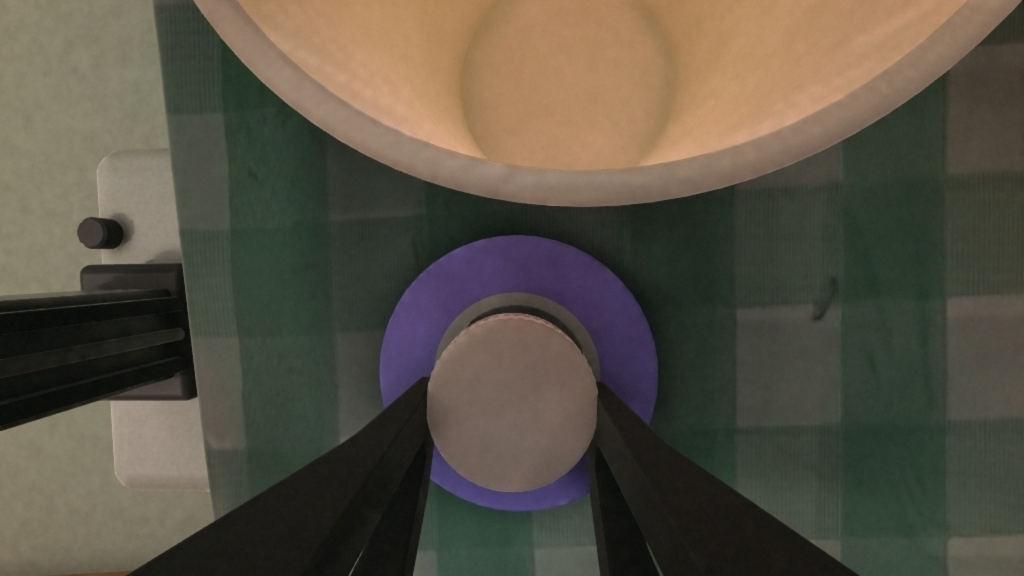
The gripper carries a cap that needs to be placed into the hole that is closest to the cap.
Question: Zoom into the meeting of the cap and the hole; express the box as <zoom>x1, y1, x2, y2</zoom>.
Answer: <zoom>440, 250, 680, 490</zoom>
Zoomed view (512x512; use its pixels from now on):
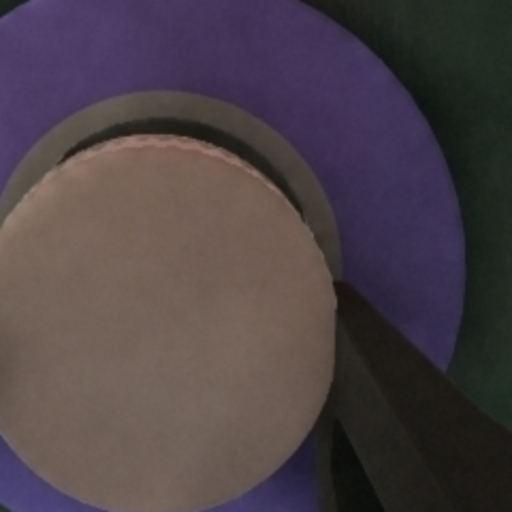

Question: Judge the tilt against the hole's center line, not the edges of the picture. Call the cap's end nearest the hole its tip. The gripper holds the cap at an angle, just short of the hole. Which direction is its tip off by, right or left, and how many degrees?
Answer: Left, 4 degrees

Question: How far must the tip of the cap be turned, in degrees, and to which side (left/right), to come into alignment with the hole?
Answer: 4 degrees, right

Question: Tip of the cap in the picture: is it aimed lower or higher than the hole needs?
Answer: lower
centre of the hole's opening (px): [162, 268]
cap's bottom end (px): [154, 300]
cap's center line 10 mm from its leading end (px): [154, 318]
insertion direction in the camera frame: [0.07, -0.05, 1.00]
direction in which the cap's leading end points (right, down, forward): [0.00, 0.02, 1.00]

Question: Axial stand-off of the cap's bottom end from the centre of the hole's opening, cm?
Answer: Unclear from nearly end-on: about 1 to 2.5 cm. A side view would settle it.
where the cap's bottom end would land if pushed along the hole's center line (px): [162, 270]
